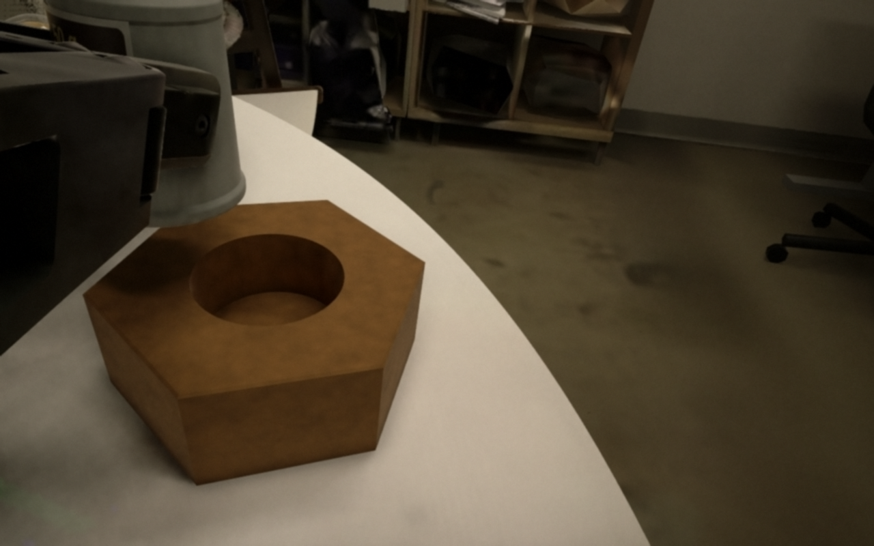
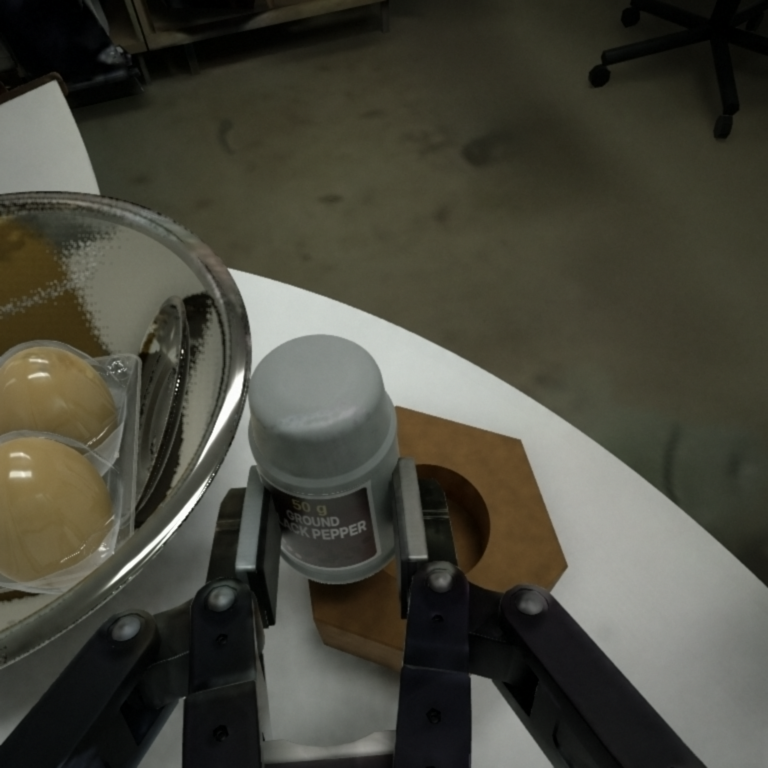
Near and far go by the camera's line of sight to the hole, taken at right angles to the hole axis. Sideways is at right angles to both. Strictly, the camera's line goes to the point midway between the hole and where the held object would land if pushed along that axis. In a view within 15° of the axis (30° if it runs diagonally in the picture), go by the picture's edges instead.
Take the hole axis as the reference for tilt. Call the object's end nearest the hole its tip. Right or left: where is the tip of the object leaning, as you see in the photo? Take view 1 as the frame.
left
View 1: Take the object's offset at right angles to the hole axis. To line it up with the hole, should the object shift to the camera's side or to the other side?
the camera's side
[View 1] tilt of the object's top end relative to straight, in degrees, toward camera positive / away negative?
-4°
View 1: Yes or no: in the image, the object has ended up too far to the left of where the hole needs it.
Yes
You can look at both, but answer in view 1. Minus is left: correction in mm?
25.9 mm
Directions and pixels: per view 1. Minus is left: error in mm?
-25.9 mm
